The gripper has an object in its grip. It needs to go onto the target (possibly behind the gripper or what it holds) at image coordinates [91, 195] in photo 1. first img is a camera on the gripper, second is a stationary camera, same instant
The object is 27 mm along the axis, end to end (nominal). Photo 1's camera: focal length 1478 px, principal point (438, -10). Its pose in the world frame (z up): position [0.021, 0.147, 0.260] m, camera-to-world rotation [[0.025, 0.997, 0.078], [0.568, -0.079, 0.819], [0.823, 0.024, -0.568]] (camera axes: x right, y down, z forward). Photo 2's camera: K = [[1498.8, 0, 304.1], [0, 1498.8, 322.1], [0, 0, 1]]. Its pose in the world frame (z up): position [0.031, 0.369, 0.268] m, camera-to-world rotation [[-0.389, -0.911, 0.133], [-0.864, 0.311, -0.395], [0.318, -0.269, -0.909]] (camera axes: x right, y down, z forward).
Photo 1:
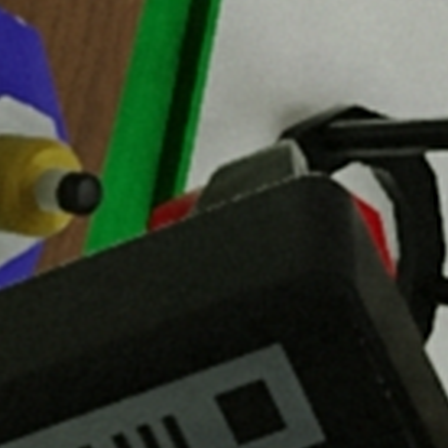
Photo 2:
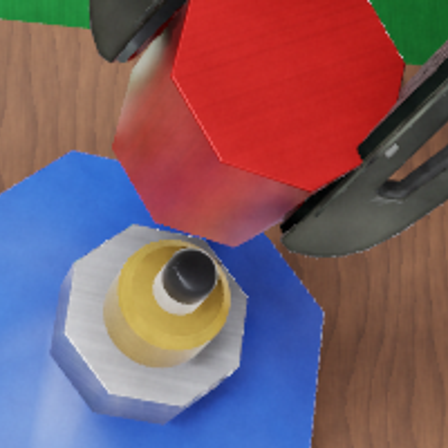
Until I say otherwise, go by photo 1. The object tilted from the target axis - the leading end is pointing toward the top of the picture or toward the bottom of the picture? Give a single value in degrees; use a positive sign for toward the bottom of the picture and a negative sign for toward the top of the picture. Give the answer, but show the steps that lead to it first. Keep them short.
Leading end at (194, 274)
10 mm back along its center line: (246, 275)
If it were straight, that would be at (245, 283)
The difference has a component of 7.8 px toward the top of the picture
At about 7.17 px/mm, that's 7.8 / 7.17 = 1.1 mm
Its rear end leans asin(1.1 / 10) = 6° that way, so its leading end points toward the bottom of the picture
=> 6
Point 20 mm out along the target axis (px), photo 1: (184, 208)
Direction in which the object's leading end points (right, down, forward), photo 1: [-0.83, 0.08, 0.55]
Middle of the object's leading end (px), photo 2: (217, 141)
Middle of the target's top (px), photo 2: (194, 270)
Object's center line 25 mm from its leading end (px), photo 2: (285, 75)
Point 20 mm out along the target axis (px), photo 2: (236, 220)
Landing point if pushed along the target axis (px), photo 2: (172, 205)
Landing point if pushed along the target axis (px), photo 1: (90, 255)
